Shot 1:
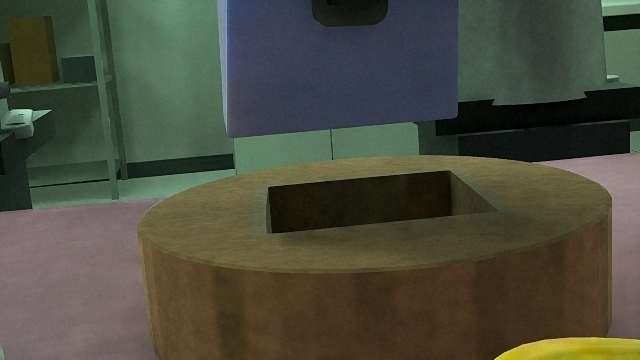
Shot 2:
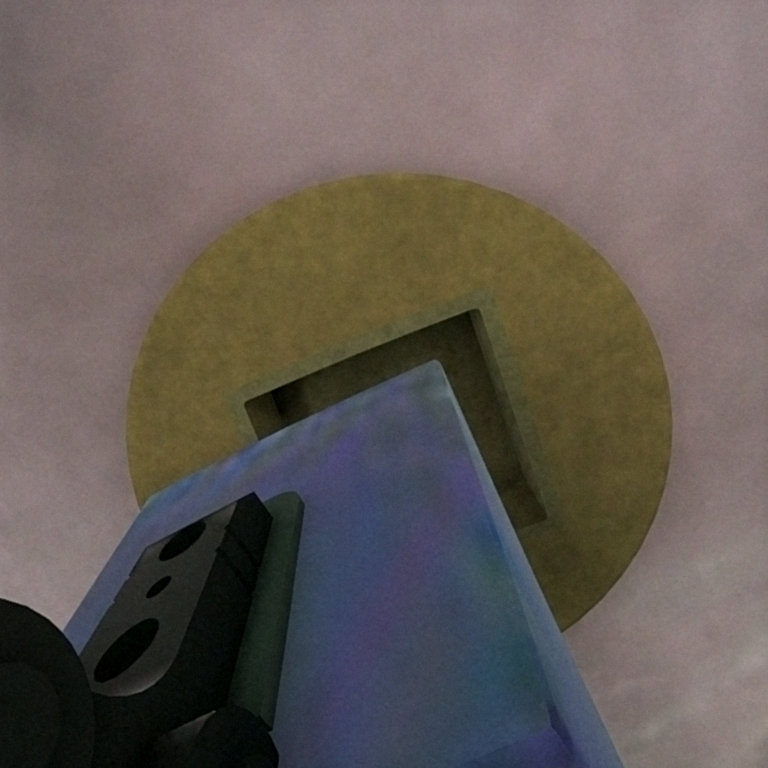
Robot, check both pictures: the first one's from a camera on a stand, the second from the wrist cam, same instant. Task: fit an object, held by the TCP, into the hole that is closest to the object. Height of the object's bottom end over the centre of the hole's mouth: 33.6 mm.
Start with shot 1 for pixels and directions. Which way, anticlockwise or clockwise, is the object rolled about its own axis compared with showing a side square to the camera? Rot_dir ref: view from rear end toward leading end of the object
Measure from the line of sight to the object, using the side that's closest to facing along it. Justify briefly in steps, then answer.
Across its leading end, its midline runs from (222, 114) to (430, 98)
Square to the camera, that would run from (222, 111) to (434, 101)
So it's rolled about 9° anticlockwise
So: anticlockwise
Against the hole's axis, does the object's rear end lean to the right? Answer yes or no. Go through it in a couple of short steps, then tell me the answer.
Leading end at (328, 106)
20 mm back along its center line: (325, 47)
If it were straight, that would be at (324, 47)
The difference has a component of 1.6 px to the right
At about 2.99 px/mm, that's 1.6 / 2.99 = 0.5 mm
Its rear end leans asin(0.5 / 20) = 1° that way, so its leading end points to the left
So: yes
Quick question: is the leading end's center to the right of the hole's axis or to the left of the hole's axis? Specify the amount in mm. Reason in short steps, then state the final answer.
Leading end at (328, 106), hole at (369, 198)
Gap along the axis ≈ 33.6 mm
Pushed straight in, it lands at (334, 202)
Its miss has a component of 35.1 px to the left
Scale that way ≈ 2.86 px/mm
Offset = 35.1 / 2.86 = 12.3 mm
So: 12.3 mm left
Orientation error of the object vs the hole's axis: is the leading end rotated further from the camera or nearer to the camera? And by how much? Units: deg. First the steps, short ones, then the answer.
If it were straight, the object would be seen about 83° from end-on
It's seen about 78° from end-on
Its rear end leans 83 - 78 = 5° nearer to the camera, so its leading end points further from the camera
So: 5° further
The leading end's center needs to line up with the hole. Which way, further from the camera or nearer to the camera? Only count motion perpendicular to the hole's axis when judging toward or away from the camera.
further
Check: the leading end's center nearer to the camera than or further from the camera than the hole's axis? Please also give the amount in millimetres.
3.1 mm nearer
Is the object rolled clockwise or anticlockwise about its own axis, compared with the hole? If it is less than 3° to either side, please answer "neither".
anticlockwise
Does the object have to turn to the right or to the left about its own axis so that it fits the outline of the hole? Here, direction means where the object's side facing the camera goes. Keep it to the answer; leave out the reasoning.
left
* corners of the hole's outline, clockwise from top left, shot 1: (263, 186), (449, 170), (501, 212), (266, 234)
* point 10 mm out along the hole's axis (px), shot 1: (368, 170)
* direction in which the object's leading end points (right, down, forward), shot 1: [0.05, 0.95, 0.30]
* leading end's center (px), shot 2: (353, 547)
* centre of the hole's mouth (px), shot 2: (397, 464)
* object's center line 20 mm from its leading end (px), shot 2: (351, 612)
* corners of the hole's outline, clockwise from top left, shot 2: (233, 398), (478, 306), (551, 525), (328, 597)
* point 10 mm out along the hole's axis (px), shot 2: (398, 479)
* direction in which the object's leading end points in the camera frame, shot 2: [-0.04, -0.33, 0.94]
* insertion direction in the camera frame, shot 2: [0.01, -0.25, 0.97]
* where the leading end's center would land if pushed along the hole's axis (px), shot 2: (360, 483)
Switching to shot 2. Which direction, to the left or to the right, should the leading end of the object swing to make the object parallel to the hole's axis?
right
